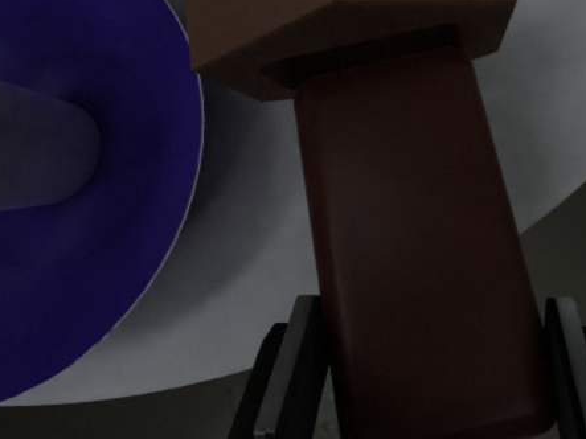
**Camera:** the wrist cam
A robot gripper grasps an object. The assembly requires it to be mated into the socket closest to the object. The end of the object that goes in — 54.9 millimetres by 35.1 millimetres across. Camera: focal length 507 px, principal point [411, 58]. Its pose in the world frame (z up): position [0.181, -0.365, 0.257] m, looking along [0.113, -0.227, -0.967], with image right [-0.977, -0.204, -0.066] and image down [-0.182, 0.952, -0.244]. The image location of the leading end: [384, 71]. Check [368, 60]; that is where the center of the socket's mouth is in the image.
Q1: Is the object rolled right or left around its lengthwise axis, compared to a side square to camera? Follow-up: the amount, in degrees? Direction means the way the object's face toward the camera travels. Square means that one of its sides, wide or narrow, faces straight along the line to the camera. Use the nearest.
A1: Left, 5°

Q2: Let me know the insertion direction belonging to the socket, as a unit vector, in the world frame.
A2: [0.40, -0.92, 0.00]

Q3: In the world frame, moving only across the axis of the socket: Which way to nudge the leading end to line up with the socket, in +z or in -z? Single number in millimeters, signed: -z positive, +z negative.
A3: -6.2

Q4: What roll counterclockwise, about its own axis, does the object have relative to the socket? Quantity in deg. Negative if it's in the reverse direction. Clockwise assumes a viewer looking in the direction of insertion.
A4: 1

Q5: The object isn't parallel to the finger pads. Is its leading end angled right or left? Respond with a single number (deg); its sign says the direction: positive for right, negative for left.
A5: -13

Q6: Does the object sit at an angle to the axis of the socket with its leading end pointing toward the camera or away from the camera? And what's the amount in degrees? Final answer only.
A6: Away, 3°

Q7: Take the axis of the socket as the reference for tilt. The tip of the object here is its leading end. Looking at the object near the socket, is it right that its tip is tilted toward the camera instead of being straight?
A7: No

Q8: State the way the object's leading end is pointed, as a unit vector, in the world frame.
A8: [0.40, -0.91, -0.06]

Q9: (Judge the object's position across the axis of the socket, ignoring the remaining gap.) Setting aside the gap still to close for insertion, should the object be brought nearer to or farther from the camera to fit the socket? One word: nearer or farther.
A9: nearer

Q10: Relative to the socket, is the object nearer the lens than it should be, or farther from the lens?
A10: Farther

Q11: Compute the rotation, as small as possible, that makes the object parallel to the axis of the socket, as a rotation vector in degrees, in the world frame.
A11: [-3, -1, 0]
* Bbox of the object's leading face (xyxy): [297, 40, 457, 97]
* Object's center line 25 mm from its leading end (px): [399, 148]
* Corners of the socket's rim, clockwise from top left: [249, 66], [466, 19], [461, 56], [293, 92]
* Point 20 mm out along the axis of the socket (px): [380, 123]
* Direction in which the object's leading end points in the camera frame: [-0.20, -0.93, 0.31]
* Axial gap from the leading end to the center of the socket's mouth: 3.0 mm
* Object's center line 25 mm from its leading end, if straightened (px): [399, 149]
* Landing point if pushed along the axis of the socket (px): [382, 62]
